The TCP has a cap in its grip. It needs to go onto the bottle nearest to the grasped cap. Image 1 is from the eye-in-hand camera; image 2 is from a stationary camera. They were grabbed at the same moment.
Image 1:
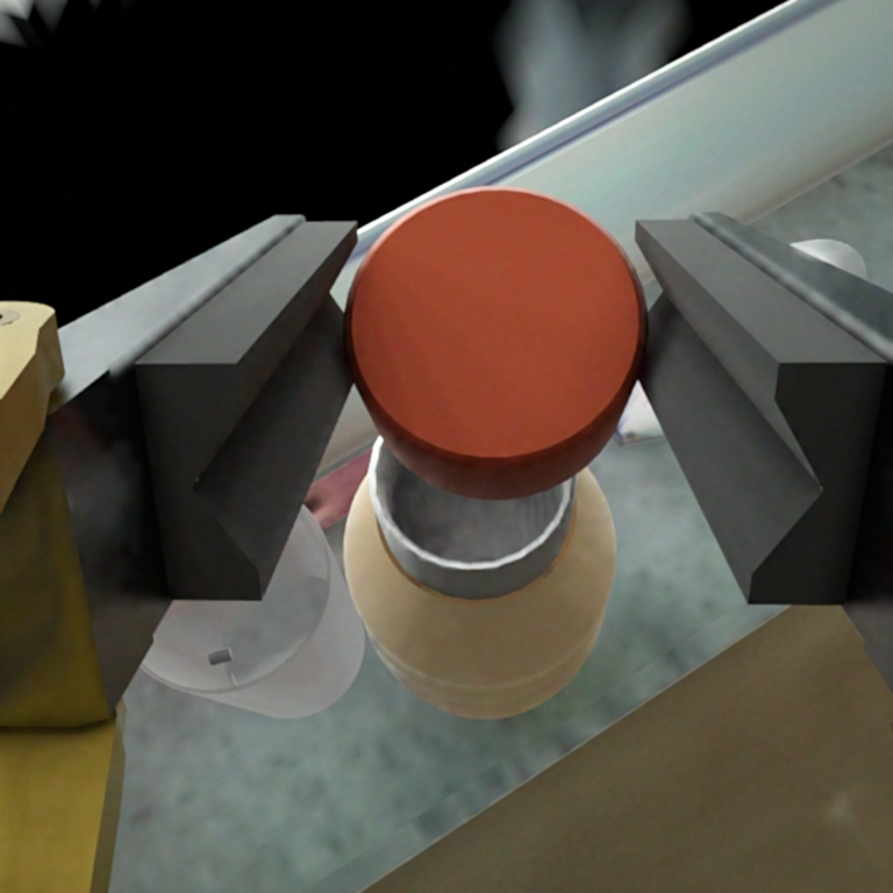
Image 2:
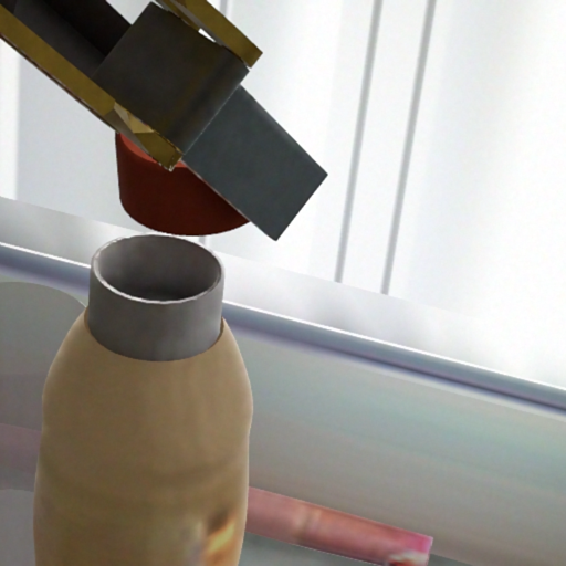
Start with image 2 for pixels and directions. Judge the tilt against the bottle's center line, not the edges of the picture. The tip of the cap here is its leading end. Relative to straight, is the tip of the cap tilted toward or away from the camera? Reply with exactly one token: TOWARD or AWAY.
AWAY

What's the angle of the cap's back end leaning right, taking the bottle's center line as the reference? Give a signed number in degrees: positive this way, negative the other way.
-6.5

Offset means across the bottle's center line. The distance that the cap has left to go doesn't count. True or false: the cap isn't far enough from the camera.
False

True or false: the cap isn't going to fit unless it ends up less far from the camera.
True
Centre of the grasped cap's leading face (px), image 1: [495, 369]
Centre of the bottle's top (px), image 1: [472, 472]
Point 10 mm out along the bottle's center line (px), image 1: [471, 450]
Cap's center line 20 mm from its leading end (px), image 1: [493, 318]
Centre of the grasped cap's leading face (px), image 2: [196, 190]
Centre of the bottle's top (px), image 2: [158, 267]
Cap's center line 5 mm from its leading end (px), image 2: [195, 175]
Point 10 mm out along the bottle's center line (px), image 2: [160, 235]
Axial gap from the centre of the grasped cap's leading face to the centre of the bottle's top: 23.4 mm
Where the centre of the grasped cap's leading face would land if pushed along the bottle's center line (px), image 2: [189, 266]
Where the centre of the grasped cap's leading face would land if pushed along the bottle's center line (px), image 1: [495, 431]

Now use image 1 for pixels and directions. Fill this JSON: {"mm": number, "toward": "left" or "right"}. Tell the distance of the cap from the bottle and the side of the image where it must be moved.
{"mm": 4.2, "toward": "left"}

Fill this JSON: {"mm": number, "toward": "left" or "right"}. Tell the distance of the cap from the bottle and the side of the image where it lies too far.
{"mm": 4.2, "toward": "right"}

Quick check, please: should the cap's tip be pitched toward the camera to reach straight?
Yes
